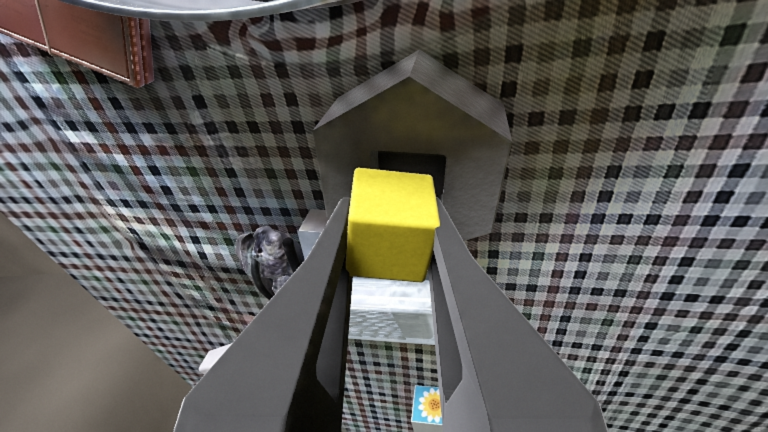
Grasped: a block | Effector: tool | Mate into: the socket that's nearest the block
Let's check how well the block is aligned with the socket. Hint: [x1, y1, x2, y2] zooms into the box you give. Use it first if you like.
[280, 40, 510, 270]
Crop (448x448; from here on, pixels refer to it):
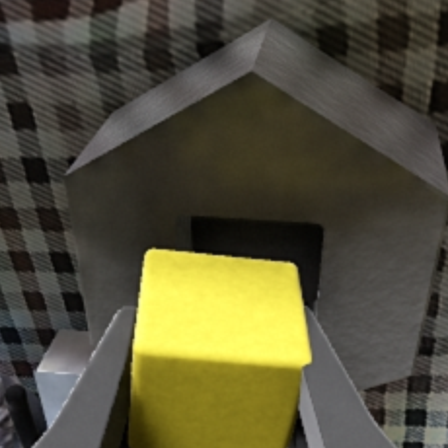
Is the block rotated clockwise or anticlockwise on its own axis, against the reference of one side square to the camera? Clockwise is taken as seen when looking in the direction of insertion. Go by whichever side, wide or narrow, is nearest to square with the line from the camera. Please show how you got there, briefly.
Across its leading end, its midline runs from (141, 304) to (284, 318)
Square to the camera, that would run from (142, 310) to (285, 312)
So it's rolled about 6° clockwise
=> Clockwise
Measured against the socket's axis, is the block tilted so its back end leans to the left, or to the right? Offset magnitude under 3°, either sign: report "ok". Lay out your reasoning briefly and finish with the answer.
Leading end at (213, 311)
20 mm back along its center line: (212, 386)
If it were straight, that would be at (194, 380)
The difference has a component of 19.2 px to the right
At about 5.95 px/mm, that's 19.2 / 5.95 = 3.2 mm
Its back end leans asin(3.2 / 20) = 9° that way, so its leading end points to the left
=> Right
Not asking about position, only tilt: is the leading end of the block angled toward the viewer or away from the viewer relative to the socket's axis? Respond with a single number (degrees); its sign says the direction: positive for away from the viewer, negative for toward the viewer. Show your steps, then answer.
Leading end at (213, 311)
20 mm back along its center line: (212, 386)
If it were straight, that would be at (194, 380)
The difference has a component of 1.7 px away from the viewer
At about 4.35 px/mm, that's 1.7 / 4.35 = 0.4 mm
Its back end leans asin(0.4 / 20) = 1° that way, so its leading end points toward the viewer
=> -1
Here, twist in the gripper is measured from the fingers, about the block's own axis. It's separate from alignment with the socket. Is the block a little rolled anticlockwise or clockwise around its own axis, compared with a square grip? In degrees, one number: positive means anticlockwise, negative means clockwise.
-8
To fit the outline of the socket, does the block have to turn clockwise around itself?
No
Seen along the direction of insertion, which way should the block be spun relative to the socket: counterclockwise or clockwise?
It should be spun counterclockwise.
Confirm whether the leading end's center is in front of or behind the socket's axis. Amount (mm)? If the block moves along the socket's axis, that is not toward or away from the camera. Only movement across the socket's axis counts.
4.0 mm in front
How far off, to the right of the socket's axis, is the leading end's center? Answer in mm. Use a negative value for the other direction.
-5.1
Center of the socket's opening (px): (247, 282)
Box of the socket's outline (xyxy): [173, 214, 325, 344]
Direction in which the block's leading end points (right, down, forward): [0.02, -0.66, 0.75]
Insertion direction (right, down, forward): [0.18, -0.62, 0.77]
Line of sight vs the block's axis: 39°
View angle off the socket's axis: 34°
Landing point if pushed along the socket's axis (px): (227, 261)
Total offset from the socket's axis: 6.5 mm
